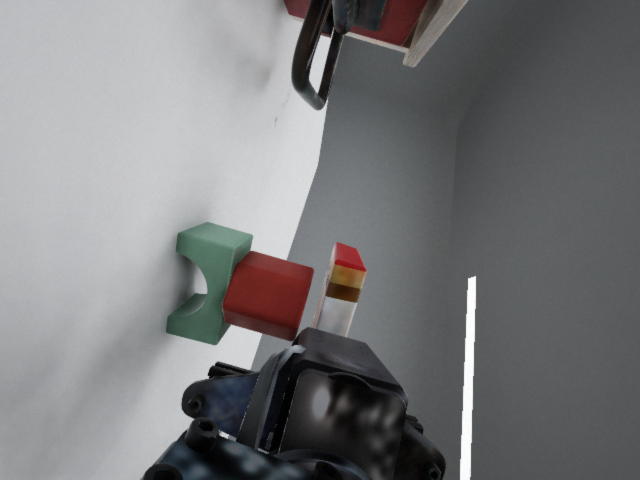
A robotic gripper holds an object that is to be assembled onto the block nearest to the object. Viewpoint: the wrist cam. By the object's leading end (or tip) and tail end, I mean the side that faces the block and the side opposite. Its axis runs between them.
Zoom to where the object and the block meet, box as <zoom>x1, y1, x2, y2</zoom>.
<zoom>220, 200, 430, 410</zoom>
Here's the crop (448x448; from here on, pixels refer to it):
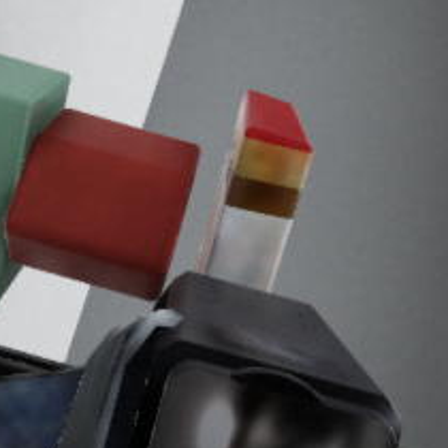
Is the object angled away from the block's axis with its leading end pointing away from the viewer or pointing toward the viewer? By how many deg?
Away, 1 deg
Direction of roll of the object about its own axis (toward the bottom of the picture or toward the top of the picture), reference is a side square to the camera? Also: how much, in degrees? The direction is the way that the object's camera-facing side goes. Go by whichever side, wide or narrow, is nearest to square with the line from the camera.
Down, 26 deg
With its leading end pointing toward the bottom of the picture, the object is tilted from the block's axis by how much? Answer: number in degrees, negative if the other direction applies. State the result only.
0
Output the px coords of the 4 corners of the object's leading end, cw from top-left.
(245, 85), (245, 128), (163, 409), (185, 296)
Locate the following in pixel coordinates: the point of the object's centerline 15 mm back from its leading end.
(260, 243)
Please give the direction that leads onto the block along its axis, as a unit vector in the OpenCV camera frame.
[-0.96, -0.27, 0.00]
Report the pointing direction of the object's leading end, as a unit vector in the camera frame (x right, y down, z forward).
[-0.96, -0.26, 0.01]
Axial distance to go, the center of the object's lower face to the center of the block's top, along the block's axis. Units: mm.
8 mm
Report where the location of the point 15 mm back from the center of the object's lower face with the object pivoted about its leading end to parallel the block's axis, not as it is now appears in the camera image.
(260, 244)
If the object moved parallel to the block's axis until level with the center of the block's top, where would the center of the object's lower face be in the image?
(181, 221)
